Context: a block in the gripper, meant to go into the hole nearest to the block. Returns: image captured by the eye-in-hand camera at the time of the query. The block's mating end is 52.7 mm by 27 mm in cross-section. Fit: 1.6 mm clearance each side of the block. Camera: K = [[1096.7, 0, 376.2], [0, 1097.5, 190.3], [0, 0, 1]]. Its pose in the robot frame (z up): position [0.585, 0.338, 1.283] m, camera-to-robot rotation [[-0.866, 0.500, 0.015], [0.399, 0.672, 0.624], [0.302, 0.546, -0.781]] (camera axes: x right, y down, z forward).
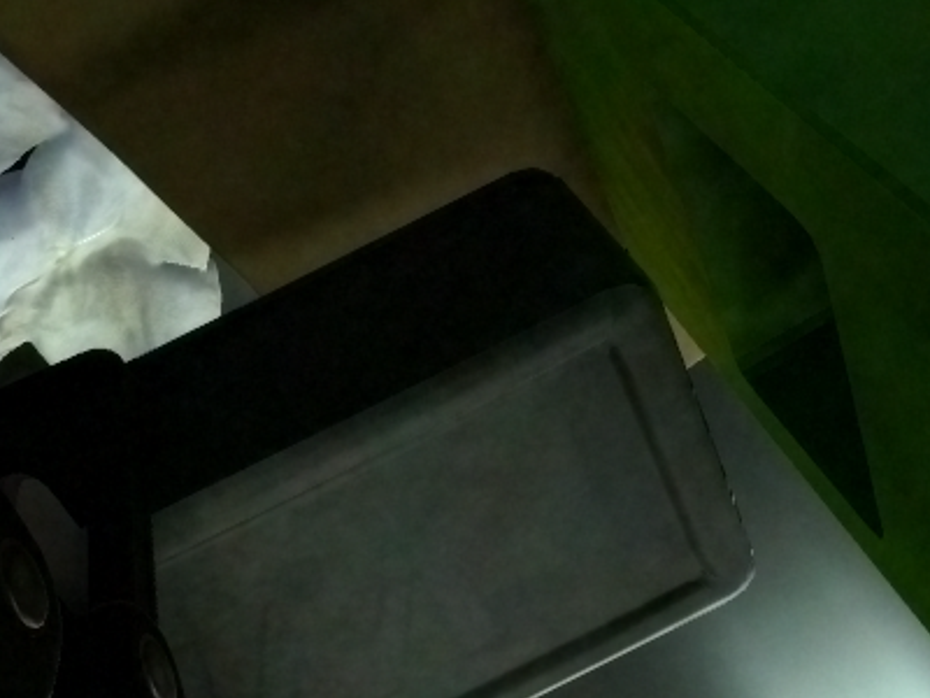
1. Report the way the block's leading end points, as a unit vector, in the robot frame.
[-1.00, 0.06, 0.02]
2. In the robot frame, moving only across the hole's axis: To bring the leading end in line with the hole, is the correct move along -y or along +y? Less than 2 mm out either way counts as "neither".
-y
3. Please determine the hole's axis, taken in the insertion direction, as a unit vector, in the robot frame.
[-1.00, 0.00, 0.00]
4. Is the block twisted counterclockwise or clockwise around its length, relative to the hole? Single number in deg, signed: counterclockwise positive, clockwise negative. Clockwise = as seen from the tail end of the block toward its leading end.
7
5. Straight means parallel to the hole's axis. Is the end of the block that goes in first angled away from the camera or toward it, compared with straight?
away
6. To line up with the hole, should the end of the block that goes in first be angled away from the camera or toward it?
toward
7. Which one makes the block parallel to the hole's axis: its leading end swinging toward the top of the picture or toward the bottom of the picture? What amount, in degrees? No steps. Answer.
Up, 3°
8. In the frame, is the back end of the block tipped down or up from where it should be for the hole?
up
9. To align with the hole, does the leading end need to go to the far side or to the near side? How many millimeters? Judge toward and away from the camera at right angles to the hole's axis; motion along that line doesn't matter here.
Near side, 5 mm
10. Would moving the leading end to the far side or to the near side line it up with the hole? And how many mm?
Near side, 5 mm
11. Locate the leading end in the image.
[666, 370]
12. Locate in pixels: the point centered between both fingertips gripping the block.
[153, 537]
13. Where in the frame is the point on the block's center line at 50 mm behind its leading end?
[271, 568]
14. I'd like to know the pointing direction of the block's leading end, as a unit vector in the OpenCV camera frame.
[0.89, -0.45, 0.01]
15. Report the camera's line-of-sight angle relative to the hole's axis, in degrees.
77°
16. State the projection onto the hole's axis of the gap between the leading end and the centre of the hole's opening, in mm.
12 mm
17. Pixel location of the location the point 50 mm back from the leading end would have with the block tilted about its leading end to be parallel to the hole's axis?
[285, 588]
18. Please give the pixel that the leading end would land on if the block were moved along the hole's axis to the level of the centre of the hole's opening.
[755, 319]
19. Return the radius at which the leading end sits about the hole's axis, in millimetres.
5 mm
